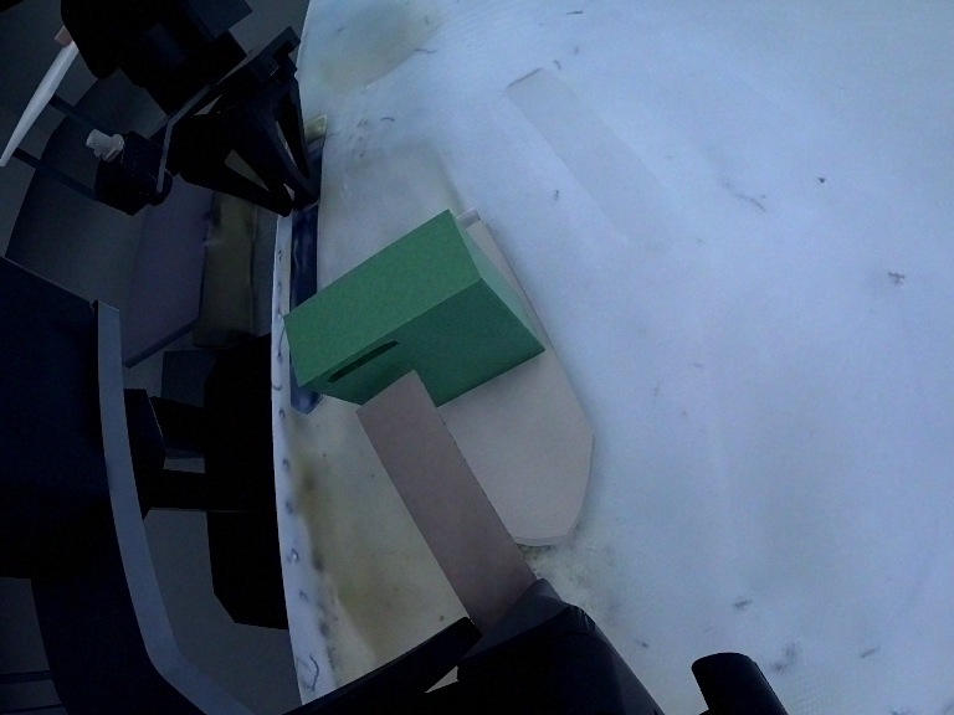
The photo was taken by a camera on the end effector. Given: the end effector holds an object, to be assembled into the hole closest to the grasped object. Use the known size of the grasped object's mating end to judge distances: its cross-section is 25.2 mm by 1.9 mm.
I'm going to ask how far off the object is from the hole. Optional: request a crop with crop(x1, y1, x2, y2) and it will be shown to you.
crop(230, 280, 640, 690)
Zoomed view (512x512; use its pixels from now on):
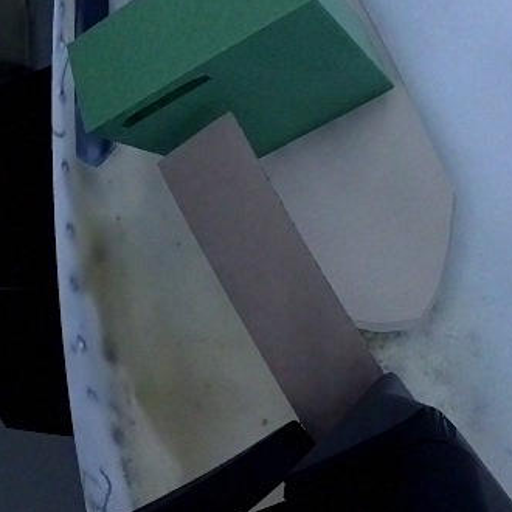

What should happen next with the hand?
Tilt the object's back end 9.0° left and 2.4° to the near side, pivoting on its leading end. Shift the object 4.5 mm left and 5.5 mm to the near side. Then slide it straight in.

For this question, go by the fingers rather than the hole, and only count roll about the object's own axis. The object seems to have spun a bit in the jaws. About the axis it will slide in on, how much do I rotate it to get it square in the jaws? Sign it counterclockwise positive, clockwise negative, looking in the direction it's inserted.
-2.8°

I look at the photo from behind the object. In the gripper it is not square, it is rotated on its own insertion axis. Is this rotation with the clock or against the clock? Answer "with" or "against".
against

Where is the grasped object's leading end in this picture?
(192, 138)

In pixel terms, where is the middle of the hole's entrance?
(163, 101)

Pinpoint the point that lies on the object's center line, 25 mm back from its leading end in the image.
(237, 221)

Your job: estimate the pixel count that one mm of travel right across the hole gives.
3.9

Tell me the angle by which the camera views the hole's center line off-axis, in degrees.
63.5°

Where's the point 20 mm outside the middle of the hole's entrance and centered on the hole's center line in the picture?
(185, 172)

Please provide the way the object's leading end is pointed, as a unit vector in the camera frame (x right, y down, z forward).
[-0.50, -0.81, 0.30]

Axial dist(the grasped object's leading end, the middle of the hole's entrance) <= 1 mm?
no

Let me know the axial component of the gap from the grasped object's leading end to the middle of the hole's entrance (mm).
9.8 mm

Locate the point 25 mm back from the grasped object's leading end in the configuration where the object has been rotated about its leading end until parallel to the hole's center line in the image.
(222, 227)

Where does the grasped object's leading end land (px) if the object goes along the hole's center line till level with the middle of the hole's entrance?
(182, 105)
